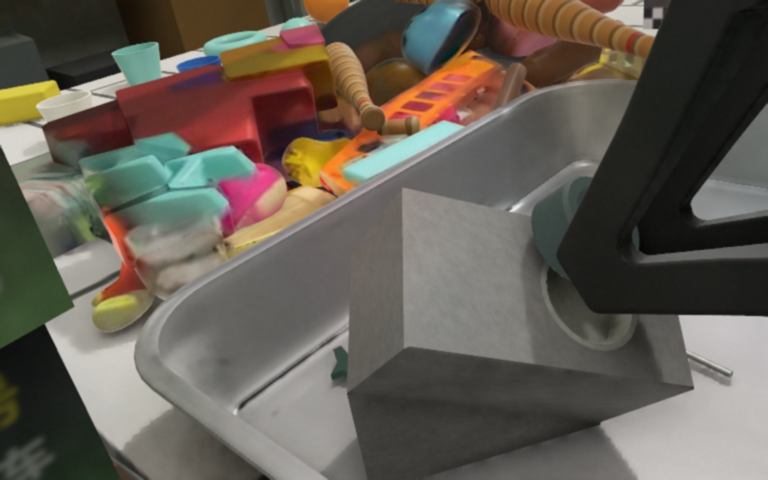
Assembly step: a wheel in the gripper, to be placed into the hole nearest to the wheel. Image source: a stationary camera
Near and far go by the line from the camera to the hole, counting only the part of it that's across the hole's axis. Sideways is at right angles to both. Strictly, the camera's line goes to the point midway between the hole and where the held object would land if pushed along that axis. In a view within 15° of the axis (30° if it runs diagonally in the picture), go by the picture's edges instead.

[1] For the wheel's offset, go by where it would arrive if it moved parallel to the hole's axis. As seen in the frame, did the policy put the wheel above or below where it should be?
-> Above
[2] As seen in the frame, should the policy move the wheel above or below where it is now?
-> Below
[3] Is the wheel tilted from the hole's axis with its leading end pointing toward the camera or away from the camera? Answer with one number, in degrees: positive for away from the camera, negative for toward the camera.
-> -8
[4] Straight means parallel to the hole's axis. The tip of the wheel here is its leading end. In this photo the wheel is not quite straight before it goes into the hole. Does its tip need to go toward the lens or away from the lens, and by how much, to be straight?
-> Away from the lens, 8°
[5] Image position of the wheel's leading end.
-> (566, 241)
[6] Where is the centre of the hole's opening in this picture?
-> (590, 295)
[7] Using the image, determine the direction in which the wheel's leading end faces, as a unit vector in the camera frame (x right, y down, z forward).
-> [-0.50, 0.44, 0.74]
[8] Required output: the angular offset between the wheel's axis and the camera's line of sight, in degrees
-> 54°
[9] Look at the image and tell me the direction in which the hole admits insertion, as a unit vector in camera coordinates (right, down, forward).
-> [-0.37, 0.44, 0.82]
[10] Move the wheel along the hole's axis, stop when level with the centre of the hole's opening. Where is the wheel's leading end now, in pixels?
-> (559, 246)
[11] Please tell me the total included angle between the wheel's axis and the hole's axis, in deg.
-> 9°
